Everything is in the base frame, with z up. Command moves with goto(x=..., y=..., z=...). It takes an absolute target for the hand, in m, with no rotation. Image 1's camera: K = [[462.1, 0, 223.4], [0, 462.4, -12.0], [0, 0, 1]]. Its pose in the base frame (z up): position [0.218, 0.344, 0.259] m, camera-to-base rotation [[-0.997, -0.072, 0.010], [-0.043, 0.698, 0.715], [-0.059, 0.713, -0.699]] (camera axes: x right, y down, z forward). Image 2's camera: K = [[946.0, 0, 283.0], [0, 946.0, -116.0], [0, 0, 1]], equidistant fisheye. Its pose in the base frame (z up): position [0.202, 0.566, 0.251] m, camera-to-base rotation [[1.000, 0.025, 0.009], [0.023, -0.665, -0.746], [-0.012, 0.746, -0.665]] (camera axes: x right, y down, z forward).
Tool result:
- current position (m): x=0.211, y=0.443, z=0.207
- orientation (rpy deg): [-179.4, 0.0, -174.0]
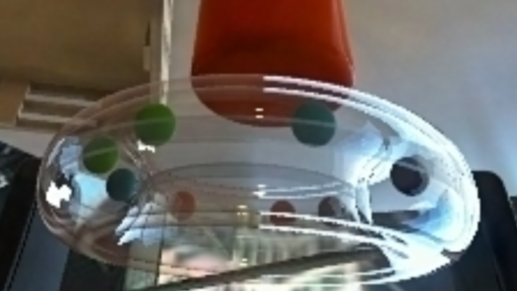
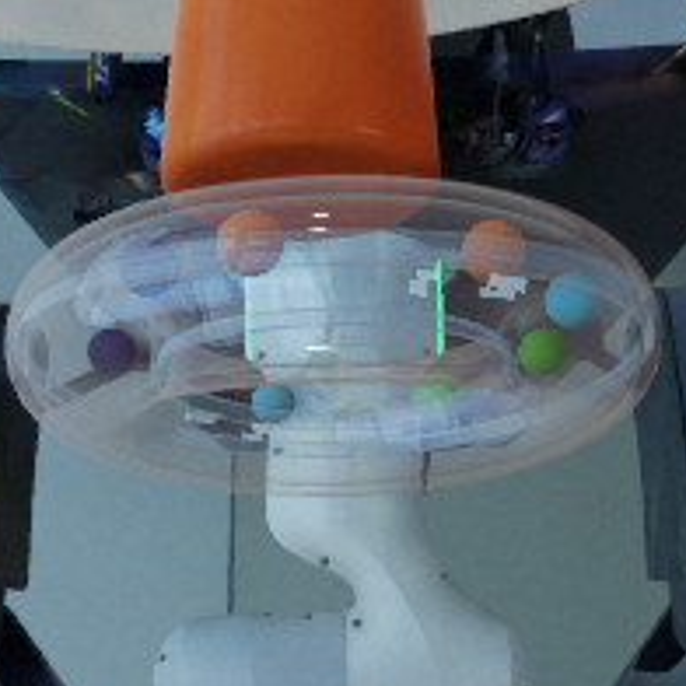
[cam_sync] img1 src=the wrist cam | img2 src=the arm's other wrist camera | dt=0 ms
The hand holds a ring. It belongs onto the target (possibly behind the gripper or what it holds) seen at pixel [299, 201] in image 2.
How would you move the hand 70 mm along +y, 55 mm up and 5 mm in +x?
goto(x=0.216, y=0.513, z=0.262)
